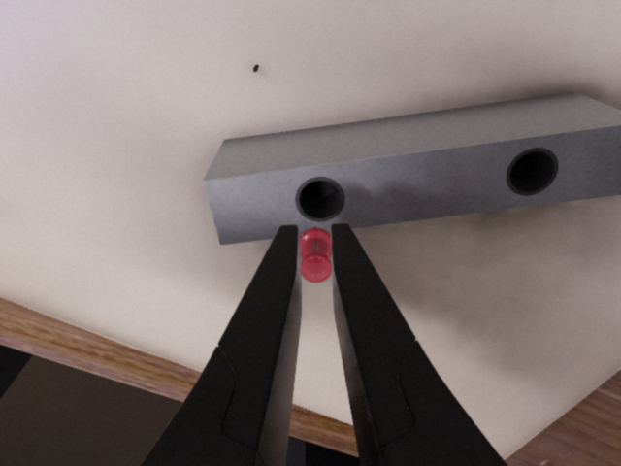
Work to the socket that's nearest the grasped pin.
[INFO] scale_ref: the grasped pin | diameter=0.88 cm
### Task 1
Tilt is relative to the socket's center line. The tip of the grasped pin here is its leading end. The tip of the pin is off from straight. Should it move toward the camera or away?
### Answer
toward
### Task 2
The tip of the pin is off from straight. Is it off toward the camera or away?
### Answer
away
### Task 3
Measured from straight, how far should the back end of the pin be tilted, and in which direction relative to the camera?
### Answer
5.2°, away from the camera
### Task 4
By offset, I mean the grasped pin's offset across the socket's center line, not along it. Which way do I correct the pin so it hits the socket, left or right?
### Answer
right
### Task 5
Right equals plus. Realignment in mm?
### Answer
2 mm
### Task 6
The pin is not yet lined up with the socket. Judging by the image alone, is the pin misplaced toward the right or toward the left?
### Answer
Toward the left
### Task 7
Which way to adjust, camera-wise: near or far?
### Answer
Near.
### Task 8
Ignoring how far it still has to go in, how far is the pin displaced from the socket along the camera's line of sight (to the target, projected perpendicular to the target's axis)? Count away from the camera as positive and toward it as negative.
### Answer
+1 mm
